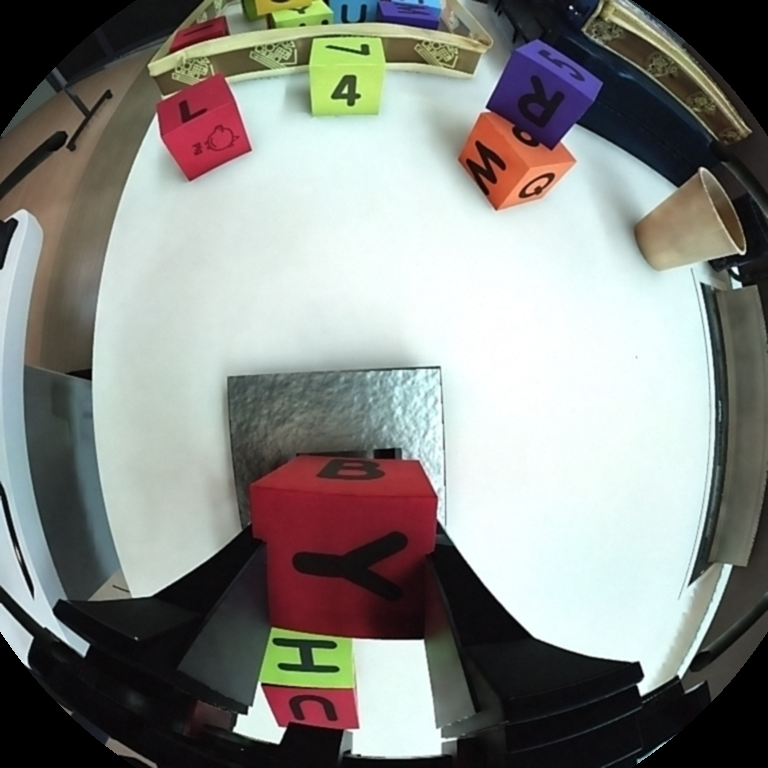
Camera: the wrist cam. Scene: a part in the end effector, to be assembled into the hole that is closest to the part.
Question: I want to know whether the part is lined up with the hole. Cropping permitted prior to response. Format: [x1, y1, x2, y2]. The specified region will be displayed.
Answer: [190, 410, 470, 690]
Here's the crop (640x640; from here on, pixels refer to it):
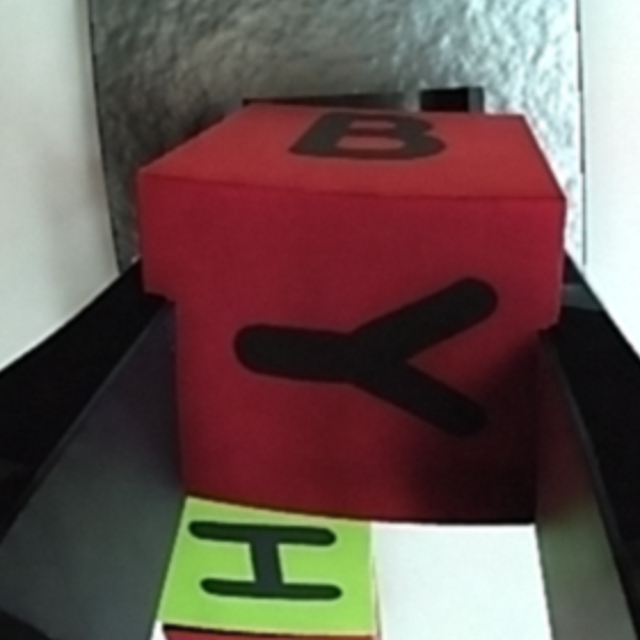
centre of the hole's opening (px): (361, 217)
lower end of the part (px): (383, 238)
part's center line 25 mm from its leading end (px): (368, 293)
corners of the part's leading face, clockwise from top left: (251, 101), (525, 113), (512, 354), (258, 340)
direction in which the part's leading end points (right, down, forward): [0.01, 0.05, 1.00]
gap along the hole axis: 0.9 cm
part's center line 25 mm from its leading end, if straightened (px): (389, 294)
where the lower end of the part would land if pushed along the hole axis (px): (382, 221)
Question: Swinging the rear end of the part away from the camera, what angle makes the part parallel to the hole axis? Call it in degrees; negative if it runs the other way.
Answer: 0.5
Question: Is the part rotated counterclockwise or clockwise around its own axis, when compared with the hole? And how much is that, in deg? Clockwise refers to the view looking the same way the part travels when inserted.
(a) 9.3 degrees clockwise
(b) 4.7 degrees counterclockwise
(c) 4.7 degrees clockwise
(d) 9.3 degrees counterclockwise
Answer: c
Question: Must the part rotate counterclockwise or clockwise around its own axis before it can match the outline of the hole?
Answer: counterclockwise
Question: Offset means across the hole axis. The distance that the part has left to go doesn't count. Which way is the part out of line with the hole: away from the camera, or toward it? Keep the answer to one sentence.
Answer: It is out of line away from the camera.
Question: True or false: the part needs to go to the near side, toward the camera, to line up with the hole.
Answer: True
